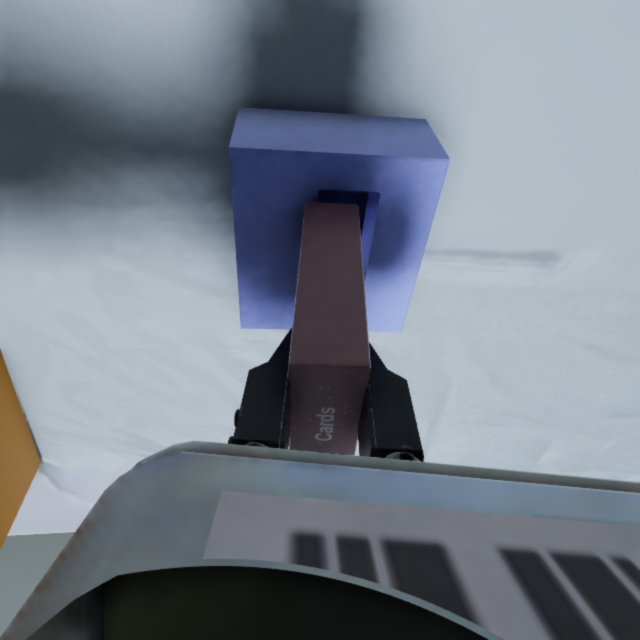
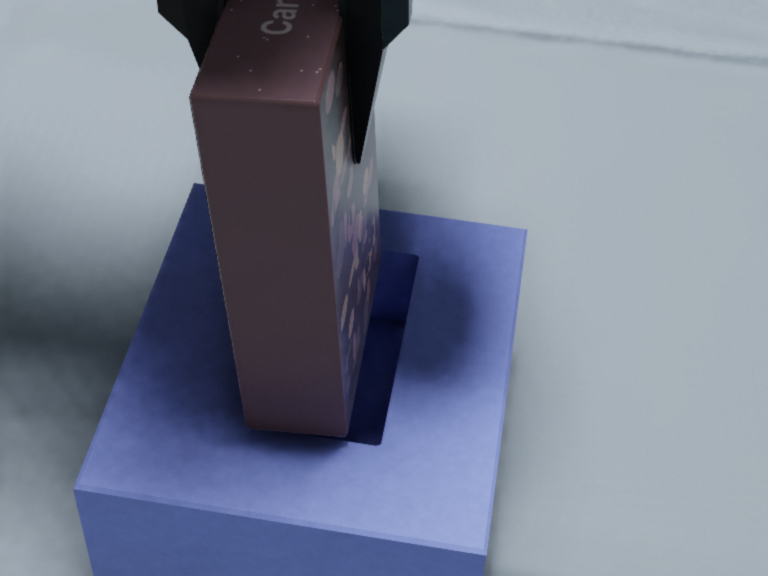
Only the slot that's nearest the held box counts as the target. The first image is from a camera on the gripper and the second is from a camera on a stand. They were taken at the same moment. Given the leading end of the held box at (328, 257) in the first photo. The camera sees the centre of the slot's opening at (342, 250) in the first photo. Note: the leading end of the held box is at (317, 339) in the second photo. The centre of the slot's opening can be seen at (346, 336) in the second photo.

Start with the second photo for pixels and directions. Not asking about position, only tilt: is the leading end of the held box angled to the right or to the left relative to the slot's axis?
right
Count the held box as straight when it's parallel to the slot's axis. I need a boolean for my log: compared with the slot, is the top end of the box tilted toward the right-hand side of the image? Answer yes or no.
no
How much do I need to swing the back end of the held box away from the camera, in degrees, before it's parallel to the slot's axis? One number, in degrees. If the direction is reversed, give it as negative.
-1
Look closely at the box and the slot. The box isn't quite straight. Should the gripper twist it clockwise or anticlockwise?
clockwise
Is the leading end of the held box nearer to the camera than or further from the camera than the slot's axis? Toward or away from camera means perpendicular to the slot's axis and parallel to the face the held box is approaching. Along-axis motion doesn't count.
nearer
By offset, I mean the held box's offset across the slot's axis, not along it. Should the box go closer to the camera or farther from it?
Farther
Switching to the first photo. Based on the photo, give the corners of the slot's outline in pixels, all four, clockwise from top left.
(318, 189), (380, 192), (361, 300), (309, 299)
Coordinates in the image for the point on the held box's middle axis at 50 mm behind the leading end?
(326, 335)
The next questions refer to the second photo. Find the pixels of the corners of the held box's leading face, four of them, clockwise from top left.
(291, 251), (381, 258), (347, 439), (245, 430)
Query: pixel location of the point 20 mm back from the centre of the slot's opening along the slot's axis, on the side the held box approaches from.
(347, 275)
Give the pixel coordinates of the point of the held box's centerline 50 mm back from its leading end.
(300, 171)
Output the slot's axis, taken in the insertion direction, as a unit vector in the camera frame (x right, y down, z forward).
[-0.04, 0.69, 0.73]
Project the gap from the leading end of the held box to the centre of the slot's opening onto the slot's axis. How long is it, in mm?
1 mm
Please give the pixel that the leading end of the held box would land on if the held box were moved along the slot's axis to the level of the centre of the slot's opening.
(317, 342)
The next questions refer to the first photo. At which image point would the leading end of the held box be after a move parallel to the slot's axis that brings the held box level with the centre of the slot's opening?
(328, 255)
